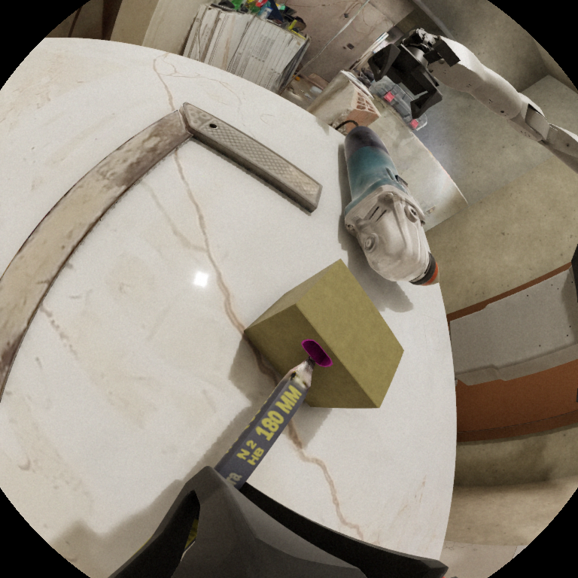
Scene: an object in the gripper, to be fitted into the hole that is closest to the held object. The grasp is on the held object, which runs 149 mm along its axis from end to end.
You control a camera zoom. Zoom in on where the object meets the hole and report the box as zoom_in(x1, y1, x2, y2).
zoom_in(230, 310, 380, 460)
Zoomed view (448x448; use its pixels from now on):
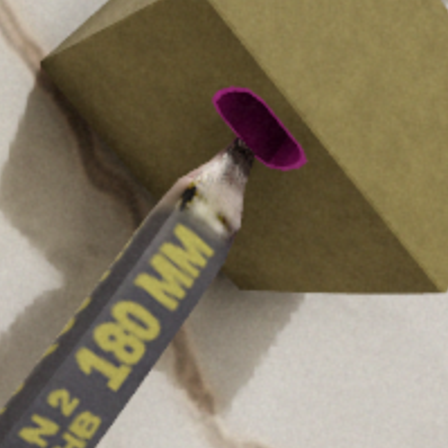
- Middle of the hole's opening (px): (259,130)
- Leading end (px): (245,146)
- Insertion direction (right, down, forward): [0.57, -0.52, 0.63]

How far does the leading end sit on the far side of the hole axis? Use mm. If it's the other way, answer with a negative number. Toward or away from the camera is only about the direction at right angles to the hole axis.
4.0

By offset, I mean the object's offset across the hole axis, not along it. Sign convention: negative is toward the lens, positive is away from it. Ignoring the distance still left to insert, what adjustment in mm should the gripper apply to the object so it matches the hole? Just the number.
-4.0
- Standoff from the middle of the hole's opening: 1.5 mm

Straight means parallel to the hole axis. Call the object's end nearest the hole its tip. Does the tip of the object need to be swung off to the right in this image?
Yes.

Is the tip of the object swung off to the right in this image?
No.
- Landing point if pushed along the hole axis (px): (250,140)
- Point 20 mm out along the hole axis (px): (187,222)
